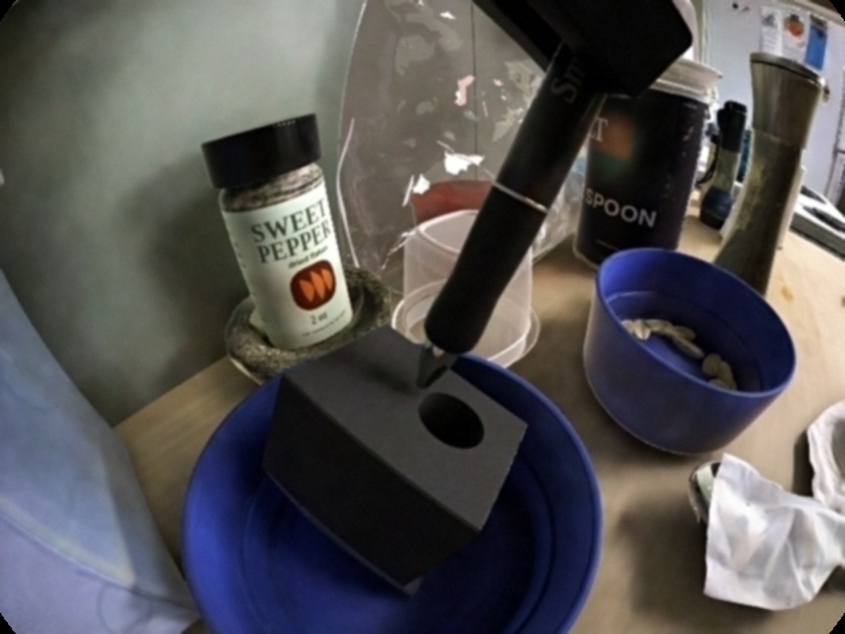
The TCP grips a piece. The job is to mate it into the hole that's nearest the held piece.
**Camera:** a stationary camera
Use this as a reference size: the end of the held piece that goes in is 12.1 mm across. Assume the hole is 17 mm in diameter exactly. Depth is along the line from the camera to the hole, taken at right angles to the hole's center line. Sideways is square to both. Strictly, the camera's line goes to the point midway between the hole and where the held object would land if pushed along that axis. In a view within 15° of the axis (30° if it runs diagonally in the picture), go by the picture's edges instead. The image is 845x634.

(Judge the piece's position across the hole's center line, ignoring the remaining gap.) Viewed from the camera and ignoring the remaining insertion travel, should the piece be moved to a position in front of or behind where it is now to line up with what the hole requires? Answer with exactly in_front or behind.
in_front
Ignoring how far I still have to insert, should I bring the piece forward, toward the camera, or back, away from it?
I should bring it forward.
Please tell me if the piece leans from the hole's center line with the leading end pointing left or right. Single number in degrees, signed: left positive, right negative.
-1
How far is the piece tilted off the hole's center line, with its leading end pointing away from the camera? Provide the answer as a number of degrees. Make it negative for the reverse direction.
1
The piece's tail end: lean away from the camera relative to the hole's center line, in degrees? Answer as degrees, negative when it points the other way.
-1
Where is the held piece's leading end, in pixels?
(421, 385)
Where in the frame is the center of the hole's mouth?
(452, 419)
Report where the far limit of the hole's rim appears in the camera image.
(462, 400)
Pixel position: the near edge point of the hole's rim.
(440, 440)
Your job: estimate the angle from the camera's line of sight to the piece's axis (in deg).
53°
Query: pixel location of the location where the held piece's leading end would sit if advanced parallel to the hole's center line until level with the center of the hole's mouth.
(416, 393)
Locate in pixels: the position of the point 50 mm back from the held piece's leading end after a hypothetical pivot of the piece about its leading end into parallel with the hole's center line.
(536, 183)
